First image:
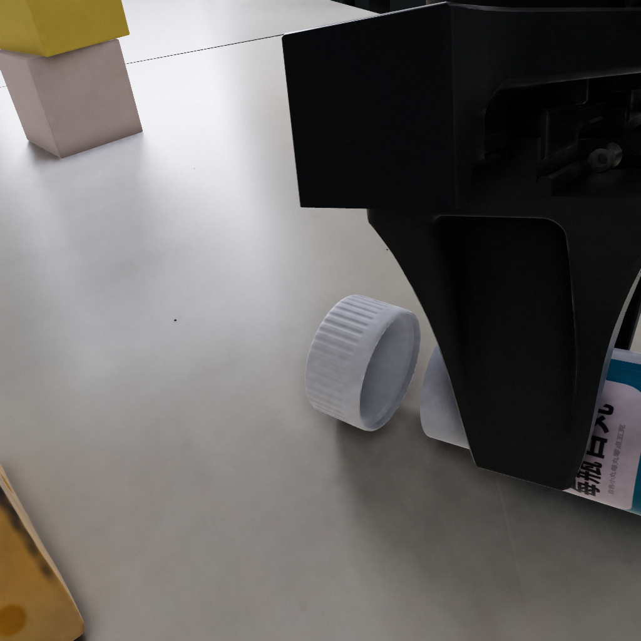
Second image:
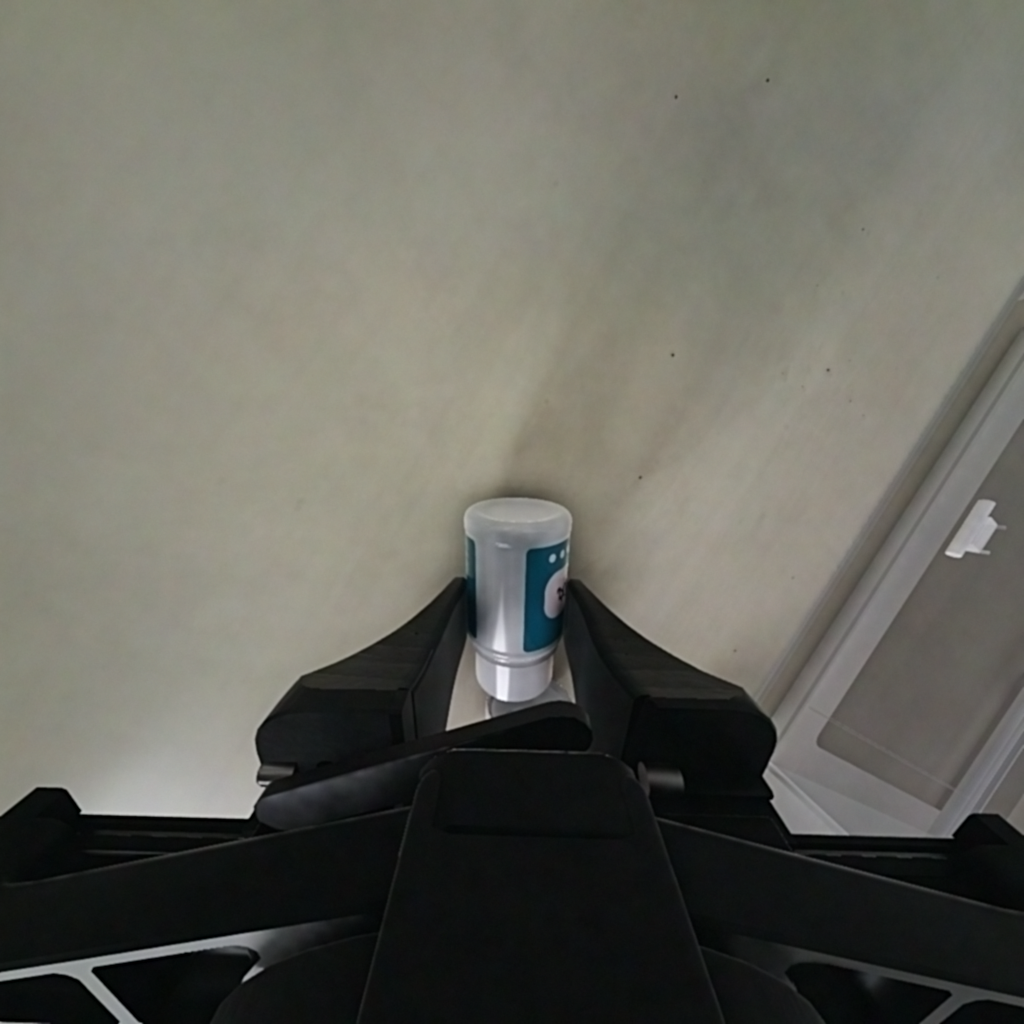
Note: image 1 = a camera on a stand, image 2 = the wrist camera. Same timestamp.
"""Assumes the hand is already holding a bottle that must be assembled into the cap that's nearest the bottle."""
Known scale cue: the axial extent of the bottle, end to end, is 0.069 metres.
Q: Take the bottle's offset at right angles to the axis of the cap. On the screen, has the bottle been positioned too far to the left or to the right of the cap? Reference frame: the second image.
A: It has been positioned too far to the left.
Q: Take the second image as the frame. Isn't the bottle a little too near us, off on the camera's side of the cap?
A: No
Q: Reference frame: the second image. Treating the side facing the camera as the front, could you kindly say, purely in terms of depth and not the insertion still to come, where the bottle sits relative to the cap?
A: Behind it
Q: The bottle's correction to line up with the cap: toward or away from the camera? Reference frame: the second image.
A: Toward
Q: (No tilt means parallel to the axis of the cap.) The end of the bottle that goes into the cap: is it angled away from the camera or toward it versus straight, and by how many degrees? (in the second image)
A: Away from the camera, 7°
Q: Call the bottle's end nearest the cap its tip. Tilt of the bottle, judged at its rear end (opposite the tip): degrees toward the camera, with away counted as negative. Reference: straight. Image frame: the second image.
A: 7°
